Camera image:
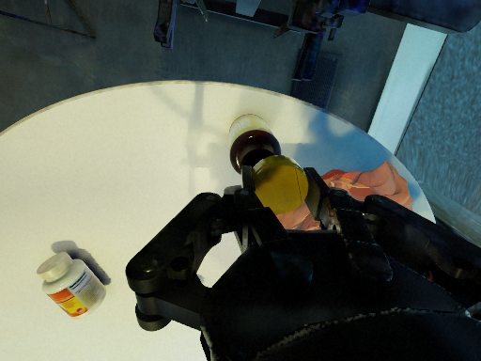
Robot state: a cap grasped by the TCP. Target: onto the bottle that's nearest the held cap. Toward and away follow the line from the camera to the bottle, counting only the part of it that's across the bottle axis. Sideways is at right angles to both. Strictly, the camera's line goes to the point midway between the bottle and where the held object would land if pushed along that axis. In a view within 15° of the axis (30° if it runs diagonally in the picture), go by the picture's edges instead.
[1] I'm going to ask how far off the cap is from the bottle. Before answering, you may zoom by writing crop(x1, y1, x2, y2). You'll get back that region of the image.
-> crop(210, 110, 330, 230)
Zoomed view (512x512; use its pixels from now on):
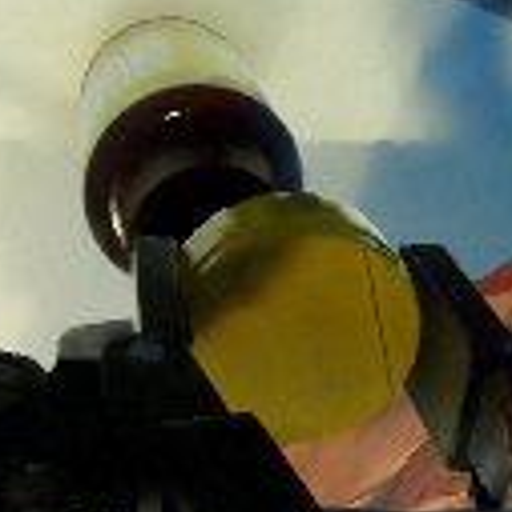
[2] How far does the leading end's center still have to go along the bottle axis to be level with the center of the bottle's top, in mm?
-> 28 mm
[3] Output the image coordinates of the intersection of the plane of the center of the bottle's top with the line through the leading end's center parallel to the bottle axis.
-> (253, 235)
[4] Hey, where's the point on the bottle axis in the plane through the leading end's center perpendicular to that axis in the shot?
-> (229, 308)
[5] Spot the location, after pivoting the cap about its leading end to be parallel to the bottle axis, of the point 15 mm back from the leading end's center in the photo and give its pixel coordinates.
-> (298, 342)
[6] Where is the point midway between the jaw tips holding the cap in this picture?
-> (279, 291)
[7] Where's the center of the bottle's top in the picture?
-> (209, 243)
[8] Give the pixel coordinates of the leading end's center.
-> (280, 299)
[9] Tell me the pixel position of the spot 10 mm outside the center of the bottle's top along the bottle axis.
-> (216, 264)
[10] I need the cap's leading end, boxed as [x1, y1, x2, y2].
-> [164, 191, 396, 396]
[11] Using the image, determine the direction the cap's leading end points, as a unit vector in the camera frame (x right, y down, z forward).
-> [-0.04, -0.47, 0.88]
